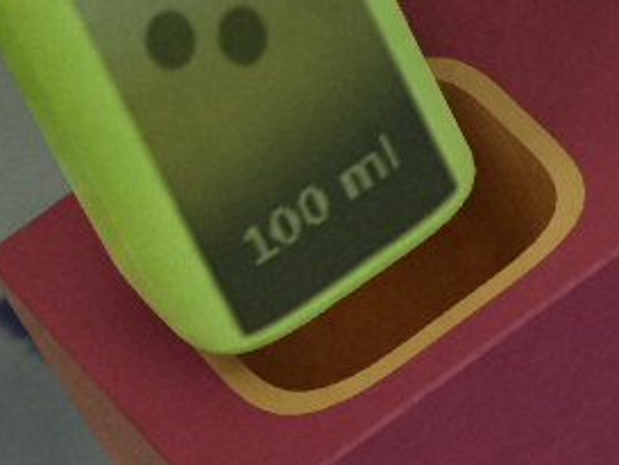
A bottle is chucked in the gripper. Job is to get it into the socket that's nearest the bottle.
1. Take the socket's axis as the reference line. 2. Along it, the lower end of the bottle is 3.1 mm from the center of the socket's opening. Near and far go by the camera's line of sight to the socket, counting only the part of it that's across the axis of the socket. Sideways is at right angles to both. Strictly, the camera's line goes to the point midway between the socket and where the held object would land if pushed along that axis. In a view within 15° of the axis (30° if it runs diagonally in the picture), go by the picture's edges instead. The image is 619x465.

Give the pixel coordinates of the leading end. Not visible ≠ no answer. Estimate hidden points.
[295, 217]

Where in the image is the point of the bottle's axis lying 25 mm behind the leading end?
[208, 57]

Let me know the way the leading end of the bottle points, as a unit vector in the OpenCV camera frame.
[0.36, 0.68, 0.64]

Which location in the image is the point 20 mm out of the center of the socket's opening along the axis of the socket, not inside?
[295, 112]

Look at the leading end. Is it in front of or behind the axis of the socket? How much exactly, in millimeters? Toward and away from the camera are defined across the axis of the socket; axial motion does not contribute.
behind, 4.7 mm

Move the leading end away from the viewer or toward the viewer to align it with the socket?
toward

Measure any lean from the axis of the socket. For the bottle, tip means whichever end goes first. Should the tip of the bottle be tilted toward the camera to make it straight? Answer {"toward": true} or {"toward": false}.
{"toward": false}

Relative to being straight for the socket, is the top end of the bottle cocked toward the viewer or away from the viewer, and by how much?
Away from the viewer, 3°
